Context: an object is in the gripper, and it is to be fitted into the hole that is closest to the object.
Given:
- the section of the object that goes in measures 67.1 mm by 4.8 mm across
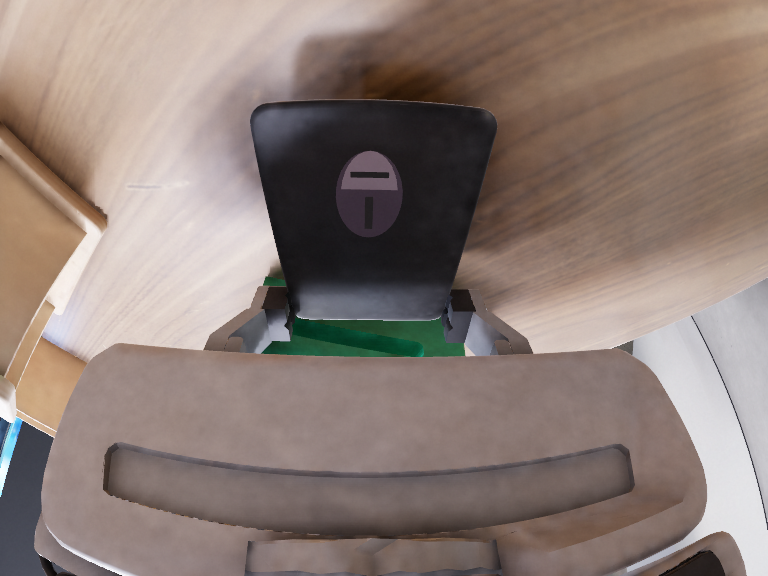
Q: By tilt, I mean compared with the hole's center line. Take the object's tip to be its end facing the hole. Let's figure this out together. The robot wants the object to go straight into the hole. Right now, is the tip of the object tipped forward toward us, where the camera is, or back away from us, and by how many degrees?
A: Back away from us, 8 degrees.
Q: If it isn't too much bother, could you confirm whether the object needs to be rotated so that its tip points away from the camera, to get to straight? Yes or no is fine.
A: No
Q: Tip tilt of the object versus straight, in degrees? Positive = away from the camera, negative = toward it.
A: +8°
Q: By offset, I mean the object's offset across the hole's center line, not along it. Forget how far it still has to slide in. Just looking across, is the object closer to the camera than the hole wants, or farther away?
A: closer
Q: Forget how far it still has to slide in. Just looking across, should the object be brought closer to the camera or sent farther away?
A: farther away
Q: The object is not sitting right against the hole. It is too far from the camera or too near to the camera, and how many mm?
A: Too near to the camera, by 1.5 mm.
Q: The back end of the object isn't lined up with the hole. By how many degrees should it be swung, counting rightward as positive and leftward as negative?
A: +13°
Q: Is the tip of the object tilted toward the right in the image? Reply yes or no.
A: yes
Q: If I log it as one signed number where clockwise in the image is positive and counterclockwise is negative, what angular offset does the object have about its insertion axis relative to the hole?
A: -3°
